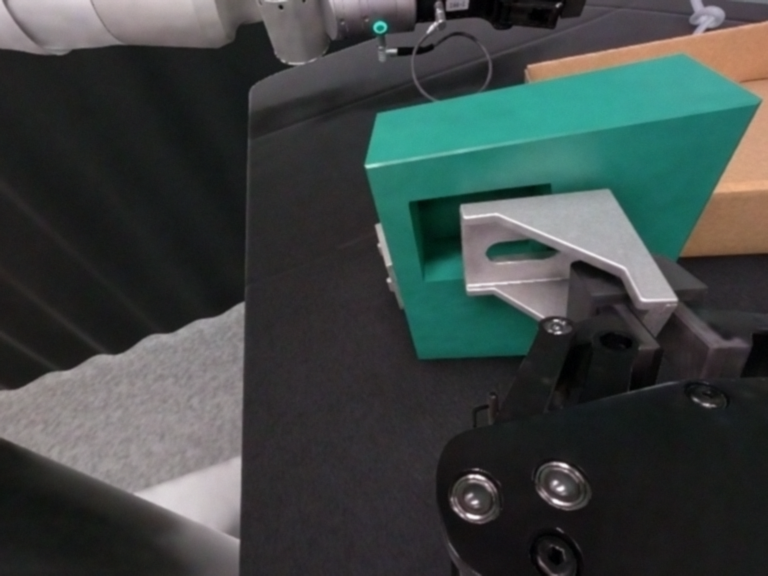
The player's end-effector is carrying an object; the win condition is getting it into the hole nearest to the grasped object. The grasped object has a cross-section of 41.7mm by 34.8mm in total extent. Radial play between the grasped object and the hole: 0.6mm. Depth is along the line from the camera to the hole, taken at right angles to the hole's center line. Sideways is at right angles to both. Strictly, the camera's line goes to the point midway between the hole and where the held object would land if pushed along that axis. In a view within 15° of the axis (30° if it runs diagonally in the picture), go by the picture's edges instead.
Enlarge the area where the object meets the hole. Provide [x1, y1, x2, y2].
[310, 30, 720, 440]
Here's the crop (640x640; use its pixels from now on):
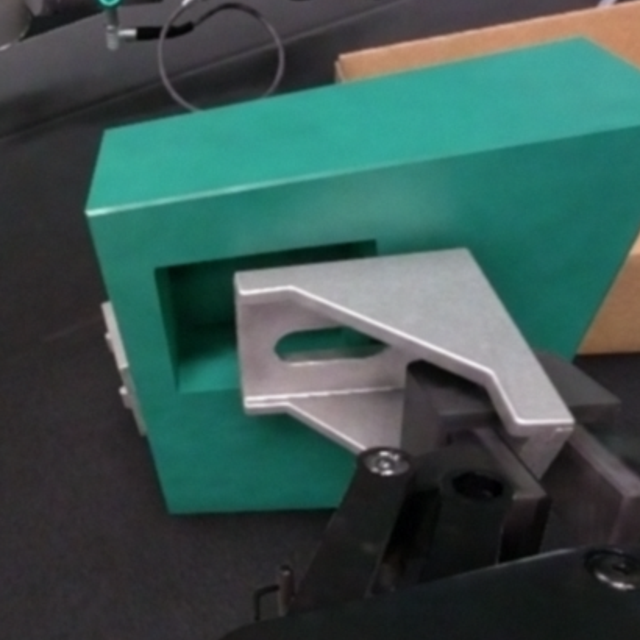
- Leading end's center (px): [338, 323]
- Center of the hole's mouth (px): [267, 326]
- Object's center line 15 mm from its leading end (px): [353, 376]
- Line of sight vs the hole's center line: 41 deg
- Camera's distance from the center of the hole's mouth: 11.9 cm
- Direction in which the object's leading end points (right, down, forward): [0.08, -0.76, 0.65]
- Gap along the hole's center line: 1 mm
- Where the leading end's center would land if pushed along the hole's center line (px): [337, 320]
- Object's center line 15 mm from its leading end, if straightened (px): [354, 374]
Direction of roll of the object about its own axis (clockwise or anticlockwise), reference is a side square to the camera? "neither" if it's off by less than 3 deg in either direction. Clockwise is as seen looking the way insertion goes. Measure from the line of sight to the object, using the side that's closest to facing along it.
Clockwise
